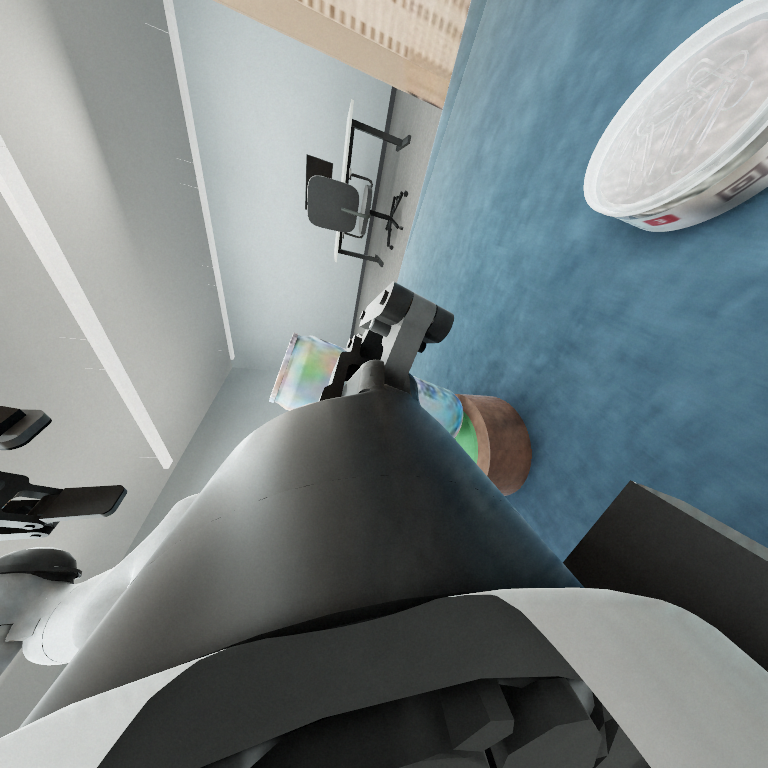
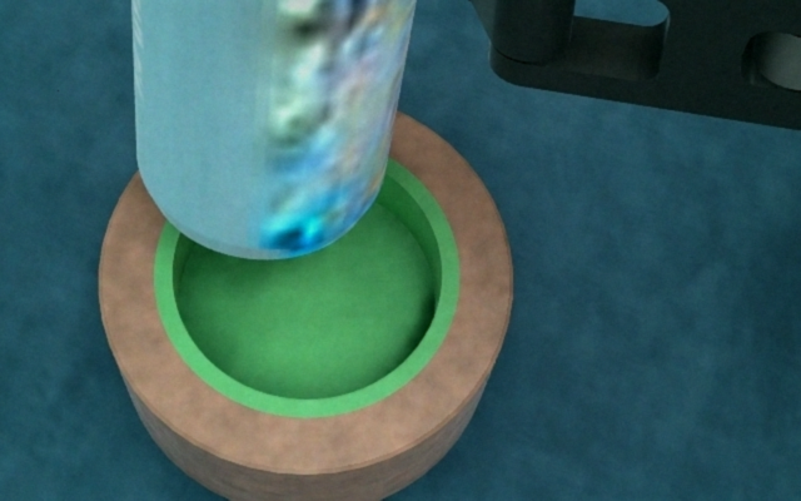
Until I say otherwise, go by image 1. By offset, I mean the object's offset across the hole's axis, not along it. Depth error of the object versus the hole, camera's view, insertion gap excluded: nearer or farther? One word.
farther
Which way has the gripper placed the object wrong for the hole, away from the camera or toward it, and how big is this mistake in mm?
Away from the camera, 1.4 mm.
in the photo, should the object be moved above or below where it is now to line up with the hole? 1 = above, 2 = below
2
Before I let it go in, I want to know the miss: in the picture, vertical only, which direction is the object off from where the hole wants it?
Up
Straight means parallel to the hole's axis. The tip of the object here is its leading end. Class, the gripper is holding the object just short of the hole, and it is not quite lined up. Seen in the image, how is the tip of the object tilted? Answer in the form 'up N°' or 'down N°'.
down 12°
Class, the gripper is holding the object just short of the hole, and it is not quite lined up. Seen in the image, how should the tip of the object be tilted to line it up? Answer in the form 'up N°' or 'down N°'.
up 12°
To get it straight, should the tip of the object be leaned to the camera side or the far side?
Lean it 10° to the camera side.
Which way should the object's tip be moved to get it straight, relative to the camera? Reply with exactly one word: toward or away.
toward
